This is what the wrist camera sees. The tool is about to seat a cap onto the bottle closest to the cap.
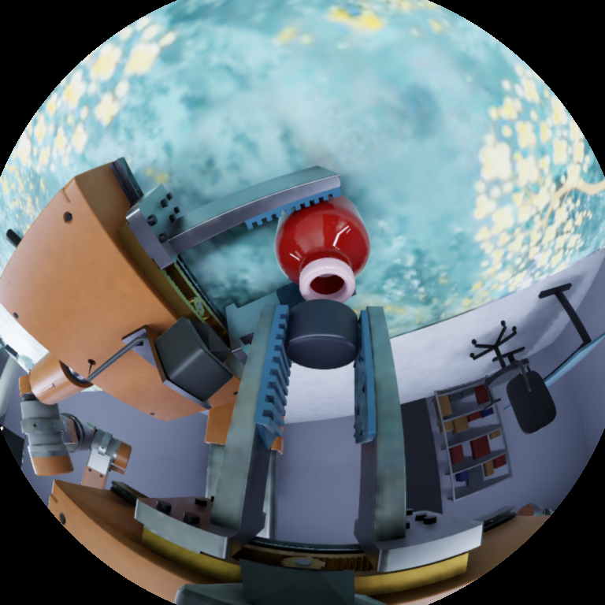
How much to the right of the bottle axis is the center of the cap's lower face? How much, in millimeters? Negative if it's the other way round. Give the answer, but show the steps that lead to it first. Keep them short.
Leading end at [322, 321], bottle at [327, 289]
Gap along the axis ≈ 11.2 mm
Pushed straight on, it lands at [321, 299]
Its miss has a component of 7.4 px to the left
Scale that way ≈ 2.55 px/mm
Offset = 7.4 / 2.55 = 2.9 mm
Answer: -2.9

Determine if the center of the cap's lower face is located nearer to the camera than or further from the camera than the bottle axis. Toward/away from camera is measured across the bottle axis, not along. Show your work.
Leading end at [322, 321], bottle at [327, 289]
Gap along the axis ≈ 11.2 mm
Pushed straight on, it lands at [321, 299]
Its miss has a component of 9.5 px further from the camera
Scale that way ≈ 1.78 px/mm
Offset = 9.5 / 1.78 = 5.3 mm
Answer: Further

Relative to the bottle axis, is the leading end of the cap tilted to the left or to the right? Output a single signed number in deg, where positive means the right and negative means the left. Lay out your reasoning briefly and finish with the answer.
Leading end at [322, 321]
10 mm back along its center line: [321, 345]
If it were straight, that would be at [324, 345]
The difference has a component of 2.9 px to the left
At about 2.92 px/mm, that's 2.9 / 2.92 = 1.0 mm
Its tail end leans asin(1.0 / 10) = 6° that way, so its leading end points to the right
Answer: 6

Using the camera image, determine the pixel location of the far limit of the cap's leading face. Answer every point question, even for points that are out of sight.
[324, 340]

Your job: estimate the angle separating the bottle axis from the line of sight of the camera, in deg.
45

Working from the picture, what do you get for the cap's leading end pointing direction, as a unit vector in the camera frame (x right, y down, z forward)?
[0.09, -0.76, 0.65]

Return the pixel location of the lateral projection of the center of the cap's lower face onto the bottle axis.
[330, 311]
